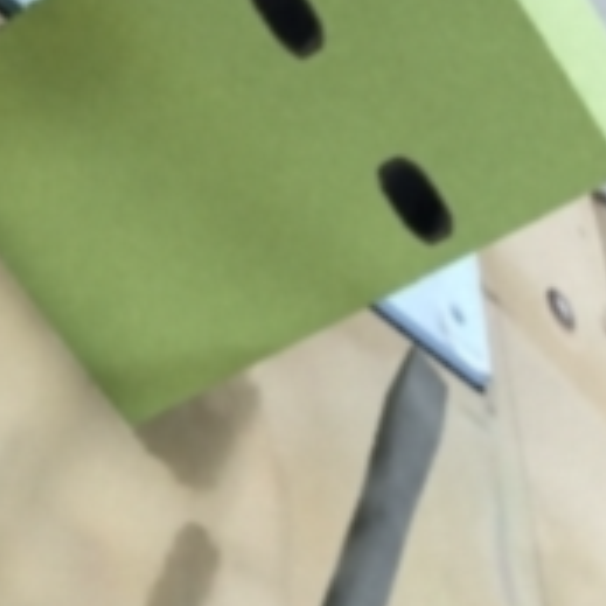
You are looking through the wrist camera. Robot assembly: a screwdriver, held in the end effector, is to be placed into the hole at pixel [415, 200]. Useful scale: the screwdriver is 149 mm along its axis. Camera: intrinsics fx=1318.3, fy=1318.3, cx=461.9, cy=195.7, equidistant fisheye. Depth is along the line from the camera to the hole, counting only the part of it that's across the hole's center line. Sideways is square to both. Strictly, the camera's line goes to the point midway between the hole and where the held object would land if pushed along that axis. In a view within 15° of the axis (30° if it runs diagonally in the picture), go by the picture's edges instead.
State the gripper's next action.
Tilt the screwdriver's back end 2.2 degrees left and 3.5 degrees toward the camera, pivoting on its leading end. Shift the screwdriver 9.2 mm left and 18.7 mm toward the camera. Then slide it straight in.
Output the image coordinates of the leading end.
(429, 367)
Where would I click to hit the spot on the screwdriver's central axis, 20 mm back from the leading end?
(396, 474)
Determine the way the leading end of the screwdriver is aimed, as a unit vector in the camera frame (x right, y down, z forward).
[0.16, -0.47, 0.87]
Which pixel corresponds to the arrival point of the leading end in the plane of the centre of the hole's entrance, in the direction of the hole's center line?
(433, 357)
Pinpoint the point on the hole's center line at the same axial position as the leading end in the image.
(411, 209)
